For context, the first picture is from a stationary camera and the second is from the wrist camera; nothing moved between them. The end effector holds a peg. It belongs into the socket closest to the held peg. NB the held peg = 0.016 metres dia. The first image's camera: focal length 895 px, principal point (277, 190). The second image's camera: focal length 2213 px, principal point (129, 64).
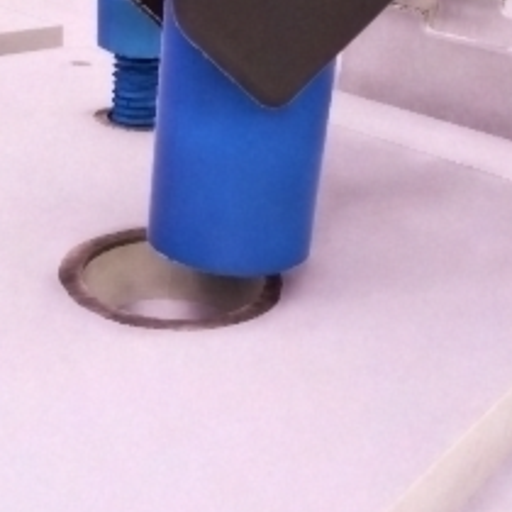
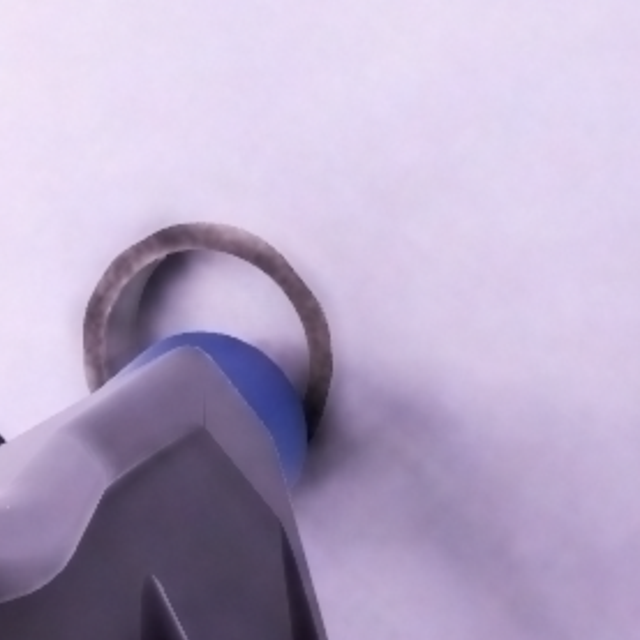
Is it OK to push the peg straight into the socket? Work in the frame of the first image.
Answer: Not yet. Swing the peg's rear end 3.3 deg nearer to the camera, pivoting on its leading end. Shift the peg 5.1 mm to the left and 1.2 mm nearer to the camera. Then push it straight in.

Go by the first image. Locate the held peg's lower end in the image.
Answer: (228, 244)

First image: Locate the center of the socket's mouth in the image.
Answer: (174, 273)

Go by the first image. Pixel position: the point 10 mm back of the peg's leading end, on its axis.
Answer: (239, 147)

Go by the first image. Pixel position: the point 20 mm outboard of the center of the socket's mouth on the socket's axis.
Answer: (186, 73)

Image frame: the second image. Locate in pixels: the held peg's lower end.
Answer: (210, 427)

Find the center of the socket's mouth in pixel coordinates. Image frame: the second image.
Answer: (204, 356)

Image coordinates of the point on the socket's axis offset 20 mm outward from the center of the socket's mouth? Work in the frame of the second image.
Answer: (115, 417)

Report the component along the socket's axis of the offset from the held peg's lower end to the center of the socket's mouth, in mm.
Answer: 2.9 mm

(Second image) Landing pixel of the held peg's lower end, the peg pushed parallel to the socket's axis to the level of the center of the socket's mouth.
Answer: (221, 418)

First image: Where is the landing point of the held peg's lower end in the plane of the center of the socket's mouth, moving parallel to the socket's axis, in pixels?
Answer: (226, 271)

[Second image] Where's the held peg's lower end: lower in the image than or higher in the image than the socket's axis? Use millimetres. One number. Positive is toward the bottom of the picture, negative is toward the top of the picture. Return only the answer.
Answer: 5.0

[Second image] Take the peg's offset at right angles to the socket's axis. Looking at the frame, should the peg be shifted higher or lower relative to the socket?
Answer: Higher
